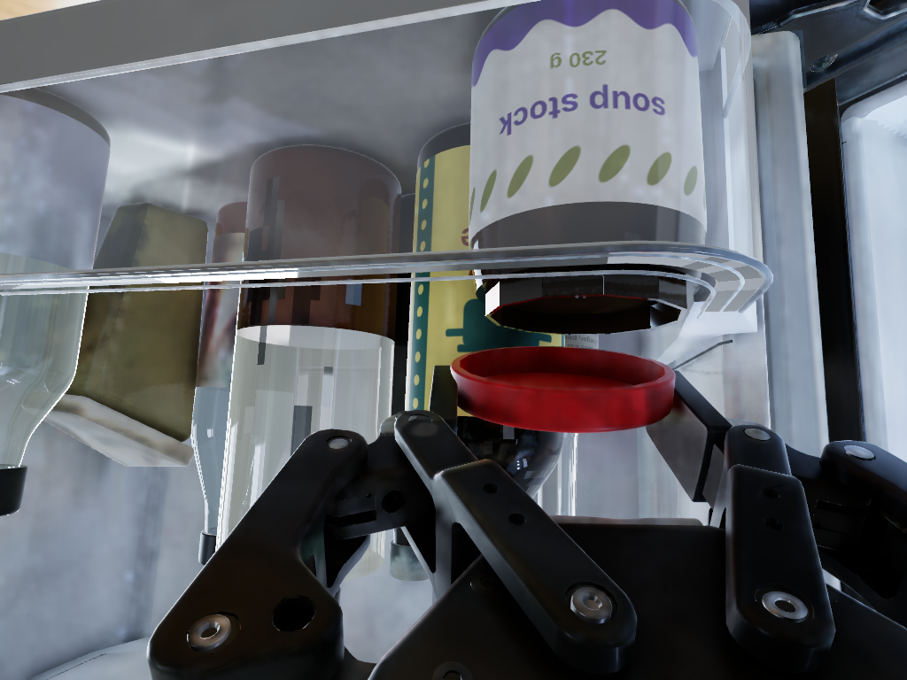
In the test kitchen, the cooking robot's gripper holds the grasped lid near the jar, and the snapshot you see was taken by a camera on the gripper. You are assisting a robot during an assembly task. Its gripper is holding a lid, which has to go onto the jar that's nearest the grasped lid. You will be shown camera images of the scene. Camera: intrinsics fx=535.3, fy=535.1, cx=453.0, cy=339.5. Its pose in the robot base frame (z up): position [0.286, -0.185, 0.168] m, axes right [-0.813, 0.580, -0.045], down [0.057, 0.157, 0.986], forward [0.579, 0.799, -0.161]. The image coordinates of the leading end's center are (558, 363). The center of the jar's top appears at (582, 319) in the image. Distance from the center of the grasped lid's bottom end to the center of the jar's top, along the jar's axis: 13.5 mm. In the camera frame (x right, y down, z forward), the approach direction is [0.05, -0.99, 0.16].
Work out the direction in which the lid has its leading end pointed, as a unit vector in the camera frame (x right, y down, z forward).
[0.00, -0.99, -0.16]
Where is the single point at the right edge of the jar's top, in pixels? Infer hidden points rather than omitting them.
(686, 319)
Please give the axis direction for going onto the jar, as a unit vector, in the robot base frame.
[0.00, 0.00, -1.00]
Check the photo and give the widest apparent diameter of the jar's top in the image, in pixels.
199 px
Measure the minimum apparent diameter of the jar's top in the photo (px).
40 px
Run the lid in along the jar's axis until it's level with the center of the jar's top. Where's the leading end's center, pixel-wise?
(559, 319)
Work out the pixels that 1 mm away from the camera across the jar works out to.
0.7
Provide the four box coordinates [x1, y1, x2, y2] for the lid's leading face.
[450, 345, 674, 391]
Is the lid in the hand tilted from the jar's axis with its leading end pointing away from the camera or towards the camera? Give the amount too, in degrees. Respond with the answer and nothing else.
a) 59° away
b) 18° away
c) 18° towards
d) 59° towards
c
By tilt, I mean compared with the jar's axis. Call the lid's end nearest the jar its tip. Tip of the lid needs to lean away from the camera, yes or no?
Yes
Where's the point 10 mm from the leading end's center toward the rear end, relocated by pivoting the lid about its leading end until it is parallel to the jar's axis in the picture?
(558, 397)
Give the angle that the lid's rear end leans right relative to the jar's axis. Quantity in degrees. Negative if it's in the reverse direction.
-1
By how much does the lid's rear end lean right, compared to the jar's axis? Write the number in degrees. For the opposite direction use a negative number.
-1
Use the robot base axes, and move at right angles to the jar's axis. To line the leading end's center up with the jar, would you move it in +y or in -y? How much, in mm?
+y, 2 mm
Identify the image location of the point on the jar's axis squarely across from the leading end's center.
(582, 364)
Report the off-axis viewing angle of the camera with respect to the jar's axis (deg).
78°
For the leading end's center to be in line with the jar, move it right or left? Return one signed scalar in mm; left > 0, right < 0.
-7
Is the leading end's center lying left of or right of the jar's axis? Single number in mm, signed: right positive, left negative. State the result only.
-7
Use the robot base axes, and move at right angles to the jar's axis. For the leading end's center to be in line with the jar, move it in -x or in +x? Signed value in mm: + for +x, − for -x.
-6
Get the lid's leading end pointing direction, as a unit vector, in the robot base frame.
[-0.15, -0.28, -0.95]
